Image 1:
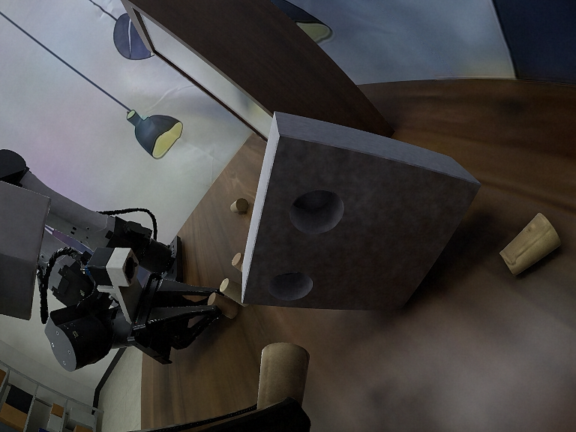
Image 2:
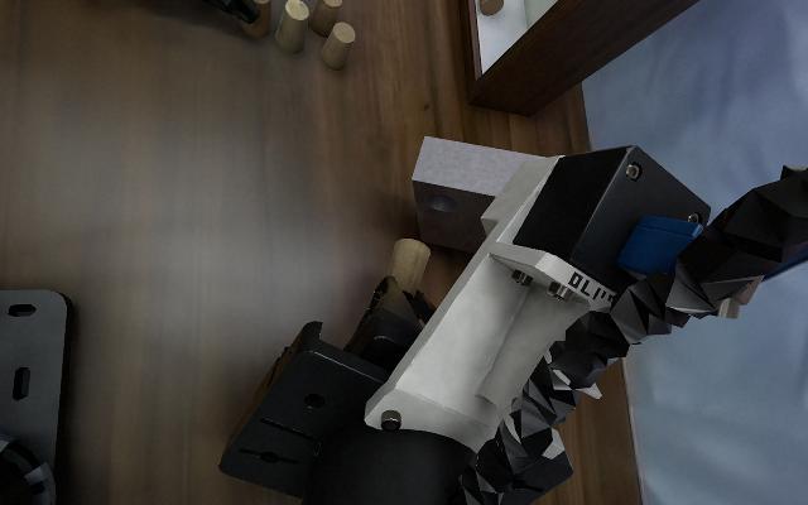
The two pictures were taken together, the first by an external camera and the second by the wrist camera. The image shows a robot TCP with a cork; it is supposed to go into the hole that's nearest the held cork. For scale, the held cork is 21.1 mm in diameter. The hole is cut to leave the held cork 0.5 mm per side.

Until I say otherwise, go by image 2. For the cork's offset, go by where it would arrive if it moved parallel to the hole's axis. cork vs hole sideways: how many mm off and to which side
9.0 mm, left
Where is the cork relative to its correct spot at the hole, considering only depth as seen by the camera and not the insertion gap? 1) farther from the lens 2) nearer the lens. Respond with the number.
2
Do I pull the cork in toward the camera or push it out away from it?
Push it out away from the camera, 2.2 mm.
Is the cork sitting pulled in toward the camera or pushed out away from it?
Pulled in toward the camera, 2.2 mm.
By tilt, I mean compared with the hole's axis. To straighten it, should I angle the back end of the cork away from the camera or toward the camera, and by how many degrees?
Away from the camera, 12 degrees
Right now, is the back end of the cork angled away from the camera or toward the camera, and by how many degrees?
Toward the camera, 12 degrees
